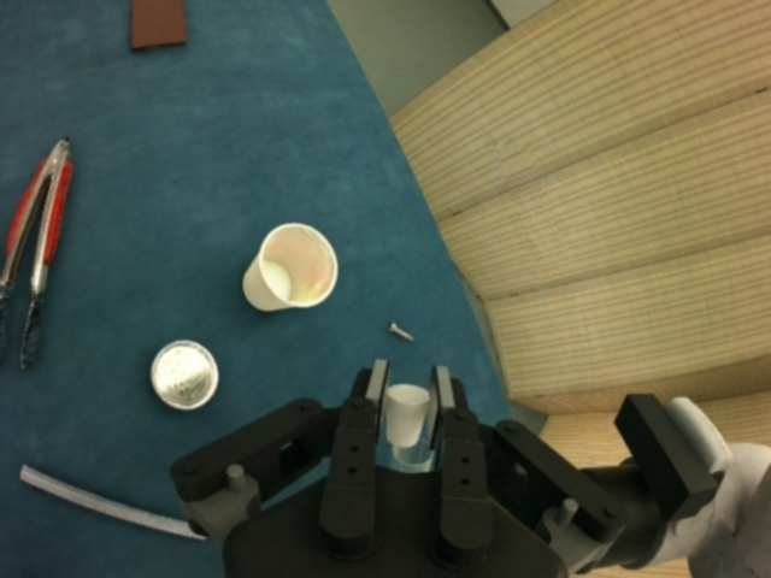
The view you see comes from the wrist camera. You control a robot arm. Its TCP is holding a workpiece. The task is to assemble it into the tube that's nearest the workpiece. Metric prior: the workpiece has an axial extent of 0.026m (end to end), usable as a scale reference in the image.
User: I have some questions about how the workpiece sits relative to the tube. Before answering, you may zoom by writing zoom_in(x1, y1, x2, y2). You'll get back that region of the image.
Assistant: zoom_in(330, 340, 460, 470)
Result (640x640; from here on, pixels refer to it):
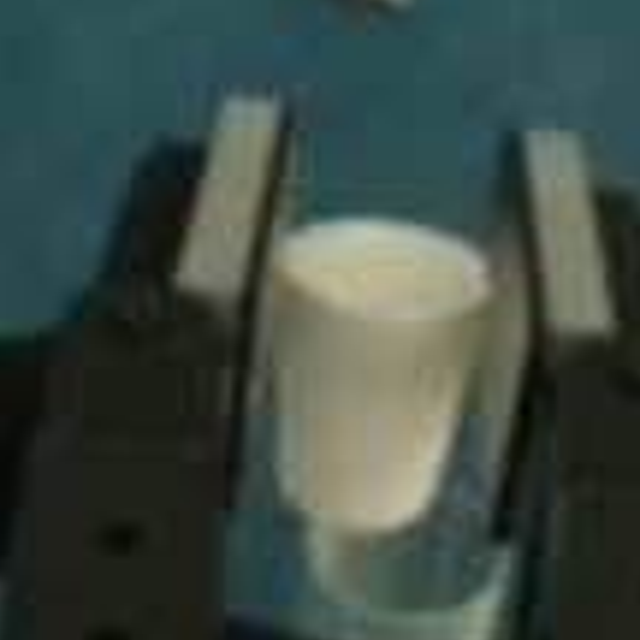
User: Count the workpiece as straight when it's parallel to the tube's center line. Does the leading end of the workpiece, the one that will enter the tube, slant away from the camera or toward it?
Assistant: toward
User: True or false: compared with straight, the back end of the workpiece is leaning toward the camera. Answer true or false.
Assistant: false
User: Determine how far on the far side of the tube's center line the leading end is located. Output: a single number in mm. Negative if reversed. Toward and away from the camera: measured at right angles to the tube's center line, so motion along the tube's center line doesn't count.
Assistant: 0
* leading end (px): (353, 492)
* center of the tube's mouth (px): (408, 544)
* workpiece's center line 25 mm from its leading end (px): (385, 274)
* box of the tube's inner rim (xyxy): [317, 482, 498, 610]
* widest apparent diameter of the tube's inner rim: 182 px
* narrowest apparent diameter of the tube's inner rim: 128 px
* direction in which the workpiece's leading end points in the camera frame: [-0.11, 0.98, 0.17]
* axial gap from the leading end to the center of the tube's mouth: 6 mm
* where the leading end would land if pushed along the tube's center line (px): (347, 533)
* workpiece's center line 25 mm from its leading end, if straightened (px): (382, 304)
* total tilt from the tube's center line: 12 deg
